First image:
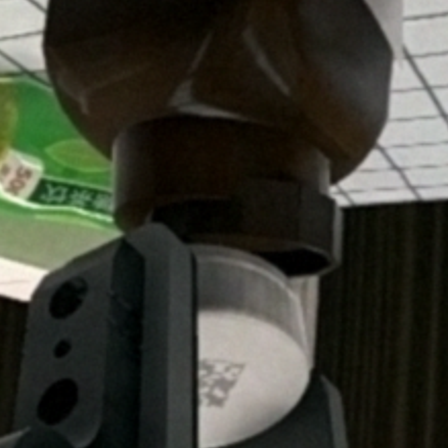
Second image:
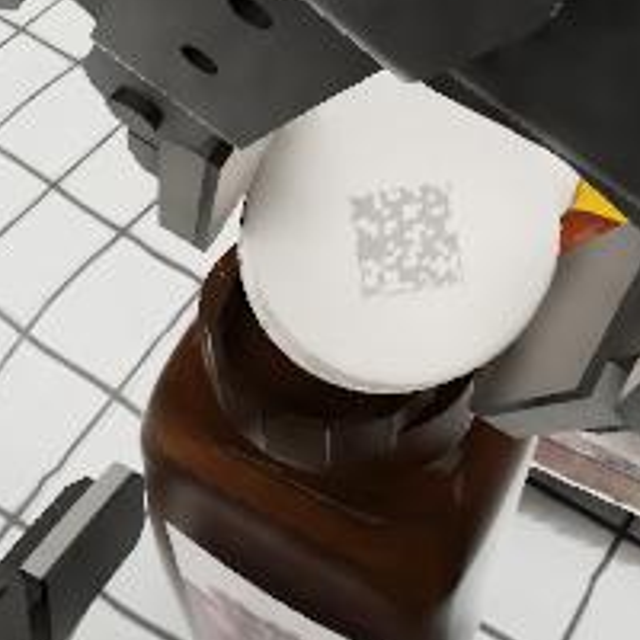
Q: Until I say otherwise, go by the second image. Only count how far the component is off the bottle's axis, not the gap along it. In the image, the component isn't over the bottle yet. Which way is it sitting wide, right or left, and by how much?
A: Right, 7 mm

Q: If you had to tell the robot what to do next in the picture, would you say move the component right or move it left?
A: I'd say move it left.

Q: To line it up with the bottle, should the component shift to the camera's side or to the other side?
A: the camera's side

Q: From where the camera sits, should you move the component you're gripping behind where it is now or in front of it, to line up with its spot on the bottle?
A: In front

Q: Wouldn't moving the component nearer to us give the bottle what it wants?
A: Yes

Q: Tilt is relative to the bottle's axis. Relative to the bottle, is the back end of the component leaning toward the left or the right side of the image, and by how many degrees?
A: Toward the right side, 7 degrees

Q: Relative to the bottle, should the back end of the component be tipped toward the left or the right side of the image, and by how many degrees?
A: Toward the left side, 7 degrees

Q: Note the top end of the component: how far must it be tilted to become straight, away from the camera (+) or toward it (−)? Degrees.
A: 31°
